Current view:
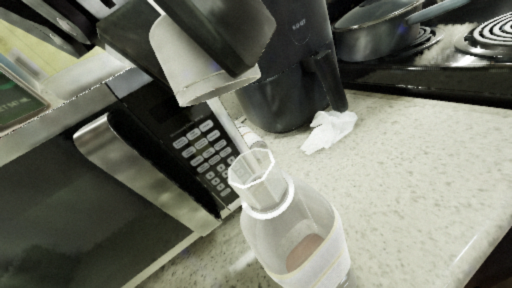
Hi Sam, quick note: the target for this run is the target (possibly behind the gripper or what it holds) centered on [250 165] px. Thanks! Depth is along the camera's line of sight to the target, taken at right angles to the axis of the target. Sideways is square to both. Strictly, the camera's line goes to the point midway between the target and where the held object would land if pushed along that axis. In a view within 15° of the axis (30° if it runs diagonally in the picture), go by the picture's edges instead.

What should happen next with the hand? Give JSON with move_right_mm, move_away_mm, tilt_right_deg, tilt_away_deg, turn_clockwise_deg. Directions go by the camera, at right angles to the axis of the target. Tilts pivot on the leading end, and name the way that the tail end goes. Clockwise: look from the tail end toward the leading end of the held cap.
{"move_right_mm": -6.4, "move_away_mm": 0.1, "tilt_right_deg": -7, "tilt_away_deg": -19, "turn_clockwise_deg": 0}
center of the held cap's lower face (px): (222, 92)
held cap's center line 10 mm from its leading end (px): (210, 65)
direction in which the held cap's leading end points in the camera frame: [0.38, 0.89, 0.25]
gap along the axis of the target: 37.1 mm
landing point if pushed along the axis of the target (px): (261, 159)
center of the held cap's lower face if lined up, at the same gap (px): (207, 101)
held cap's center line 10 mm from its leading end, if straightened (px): (207, 66)
